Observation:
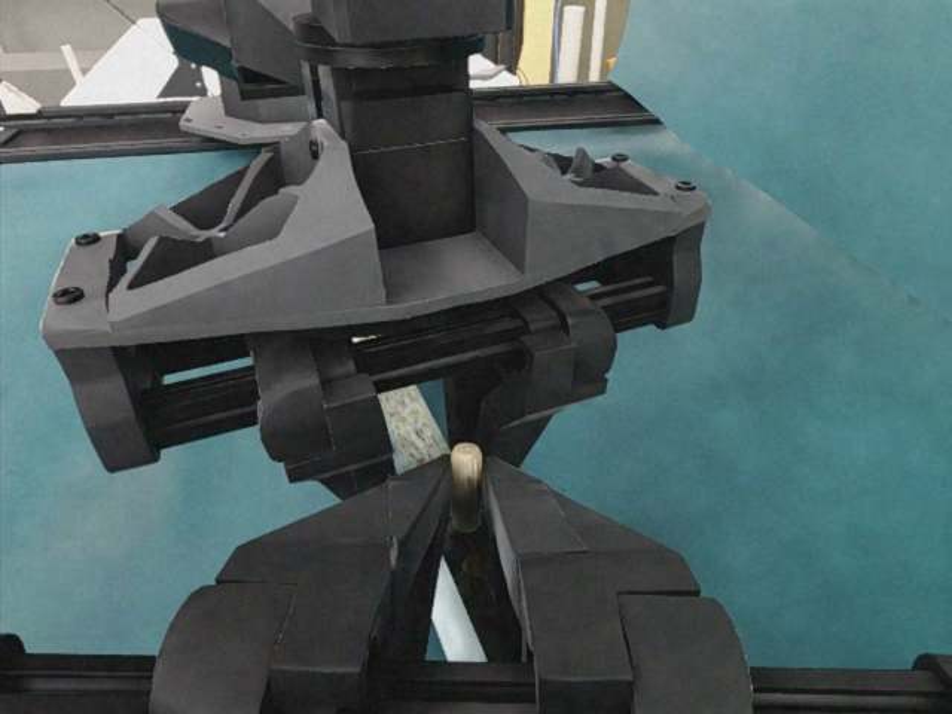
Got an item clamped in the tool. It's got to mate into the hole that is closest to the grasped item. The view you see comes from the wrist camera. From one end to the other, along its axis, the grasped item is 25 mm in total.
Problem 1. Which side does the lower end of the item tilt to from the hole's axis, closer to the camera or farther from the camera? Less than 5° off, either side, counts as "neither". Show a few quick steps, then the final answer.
If it were straight, the item would be seen about 38° from end-on
It's seen about 52° from end-on
Its top leans 52 - 38 = 14° farther from the camera, so its lower end points closer to the camera
Answer: Closer
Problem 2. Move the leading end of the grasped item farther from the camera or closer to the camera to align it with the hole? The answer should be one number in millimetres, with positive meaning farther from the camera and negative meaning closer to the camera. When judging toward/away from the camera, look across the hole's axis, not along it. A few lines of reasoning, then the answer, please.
Lower end at (466, 526), hole at (478, 563)
Gap along the axis ≈ 3.2 mm
Pushed straight in, it lands at (466, 533)
Its miss has a component of 30.3 px farther from the camera
Scale that way ≈ 3.12 px/mm
Offset = 30.3 / 3.12 = 9.7 mm
Answer: -9.7
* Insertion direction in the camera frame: [0.00, 0.81, 0.59]
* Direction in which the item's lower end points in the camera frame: [-0.01, 0.92, 0.39]
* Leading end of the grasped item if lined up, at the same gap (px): (478, 556)
